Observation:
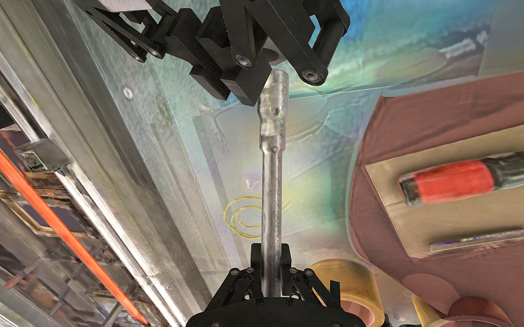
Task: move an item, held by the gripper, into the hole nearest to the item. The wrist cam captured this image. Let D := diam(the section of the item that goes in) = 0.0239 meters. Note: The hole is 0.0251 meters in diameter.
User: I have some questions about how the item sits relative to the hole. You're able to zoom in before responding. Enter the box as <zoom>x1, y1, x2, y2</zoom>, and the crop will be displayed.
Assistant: <zoom>190, 20, 360, 190</zoom>
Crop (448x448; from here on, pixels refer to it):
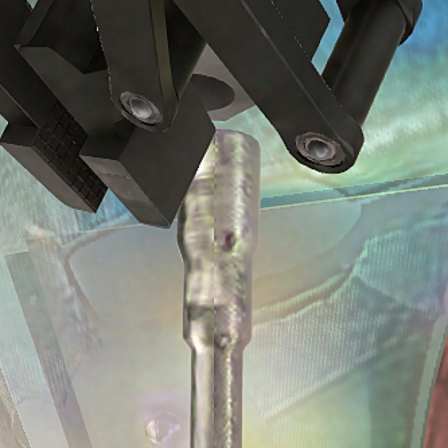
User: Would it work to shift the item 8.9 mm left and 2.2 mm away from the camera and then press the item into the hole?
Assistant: No. Swing the item's tail end 3° left and 7° away from the camera, pivoting on its leading end. Then make that move, and slide it straight in.
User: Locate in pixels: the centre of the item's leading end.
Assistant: (219, 147)
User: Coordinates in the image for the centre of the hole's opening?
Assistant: (192, 93)
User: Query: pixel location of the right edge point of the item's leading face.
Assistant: (260, 148)
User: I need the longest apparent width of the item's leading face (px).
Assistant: 82 px
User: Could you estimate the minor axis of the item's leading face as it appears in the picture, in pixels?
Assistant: 38 px
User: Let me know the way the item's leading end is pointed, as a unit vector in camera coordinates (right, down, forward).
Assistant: [0.01, -1.00, 0.06]
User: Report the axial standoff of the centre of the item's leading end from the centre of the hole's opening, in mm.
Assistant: 15.6 mm
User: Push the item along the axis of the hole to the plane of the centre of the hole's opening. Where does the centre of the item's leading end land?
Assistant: (223, 92)
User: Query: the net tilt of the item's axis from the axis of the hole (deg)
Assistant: 8°
